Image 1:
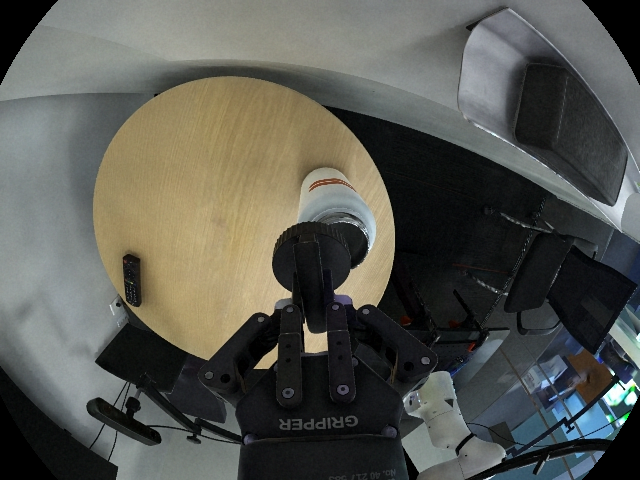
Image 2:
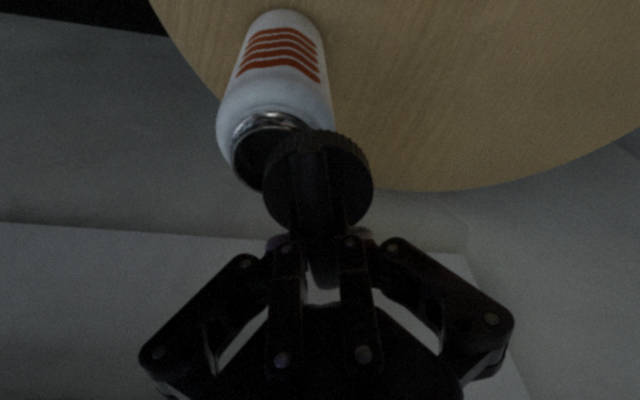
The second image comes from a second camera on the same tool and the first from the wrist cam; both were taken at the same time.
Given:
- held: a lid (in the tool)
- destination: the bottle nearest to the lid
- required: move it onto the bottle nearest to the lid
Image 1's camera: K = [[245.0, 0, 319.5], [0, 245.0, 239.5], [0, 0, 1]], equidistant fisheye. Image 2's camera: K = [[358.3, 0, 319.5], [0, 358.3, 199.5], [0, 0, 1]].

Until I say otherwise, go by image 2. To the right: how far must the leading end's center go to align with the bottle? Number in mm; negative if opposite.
-29.2

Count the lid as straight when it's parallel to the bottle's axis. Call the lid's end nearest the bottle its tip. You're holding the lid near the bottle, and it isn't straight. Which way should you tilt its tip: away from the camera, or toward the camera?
toward

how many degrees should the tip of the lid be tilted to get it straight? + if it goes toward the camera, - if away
+6°

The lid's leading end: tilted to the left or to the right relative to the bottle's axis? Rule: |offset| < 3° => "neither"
neither
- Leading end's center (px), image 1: [311, 254]
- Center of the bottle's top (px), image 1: [340, 248]
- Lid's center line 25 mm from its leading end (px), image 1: [311, 271]
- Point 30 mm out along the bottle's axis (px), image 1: [344, 263]
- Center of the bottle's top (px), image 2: [273, 164]
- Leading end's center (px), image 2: [317, 177]
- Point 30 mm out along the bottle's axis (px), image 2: [271, 191]
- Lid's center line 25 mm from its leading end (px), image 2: [318, 199]
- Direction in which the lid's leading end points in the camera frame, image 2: [-0.03, -0.57, 0.82]
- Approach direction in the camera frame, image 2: [-0.04, -0.65, 0.76]
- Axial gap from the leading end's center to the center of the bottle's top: 15.0 mm
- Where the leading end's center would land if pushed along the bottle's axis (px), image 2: [316, 164]
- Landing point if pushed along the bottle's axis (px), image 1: [311, 247]

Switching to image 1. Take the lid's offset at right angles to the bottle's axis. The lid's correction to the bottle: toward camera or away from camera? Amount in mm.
Away from camera, 6.0 mm.

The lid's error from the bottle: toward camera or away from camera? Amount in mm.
Toward camera, 6.0 mm.

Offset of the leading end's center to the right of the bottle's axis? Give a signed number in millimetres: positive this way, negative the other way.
-28.6
